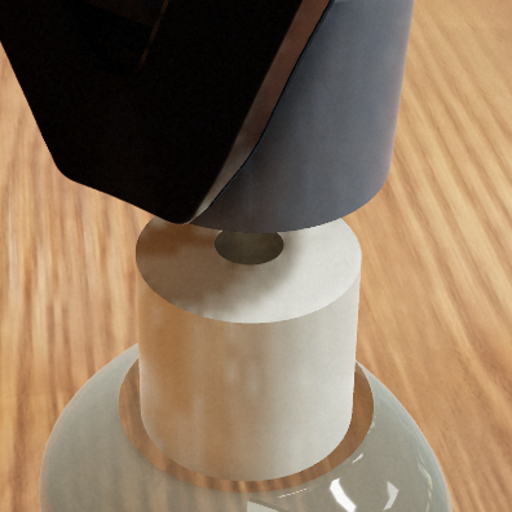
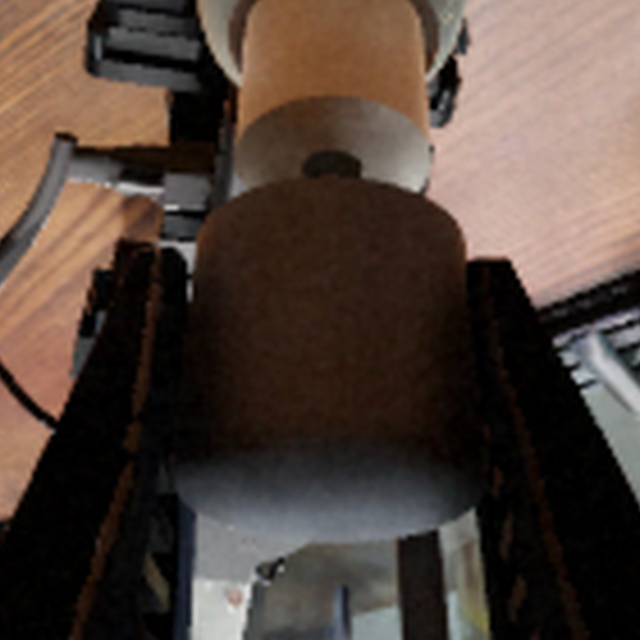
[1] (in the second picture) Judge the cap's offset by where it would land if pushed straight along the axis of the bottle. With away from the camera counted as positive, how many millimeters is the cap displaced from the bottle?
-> -0.7 mm

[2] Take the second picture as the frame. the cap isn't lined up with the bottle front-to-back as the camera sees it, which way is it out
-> forward, toward the camera

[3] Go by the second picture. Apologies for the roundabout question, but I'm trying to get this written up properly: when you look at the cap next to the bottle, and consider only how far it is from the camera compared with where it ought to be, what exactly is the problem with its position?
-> It's too close to the camera

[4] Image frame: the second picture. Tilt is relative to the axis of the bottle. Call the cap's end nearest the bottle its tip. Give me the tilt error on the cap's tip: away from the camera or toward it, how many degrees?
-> Toward the camera, 3°

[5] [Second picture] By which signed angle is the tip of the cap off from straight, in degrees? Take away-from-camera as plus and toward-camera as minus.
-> -3°

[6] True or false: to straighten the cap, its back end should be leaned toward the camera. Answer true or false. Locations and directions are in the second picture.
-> true
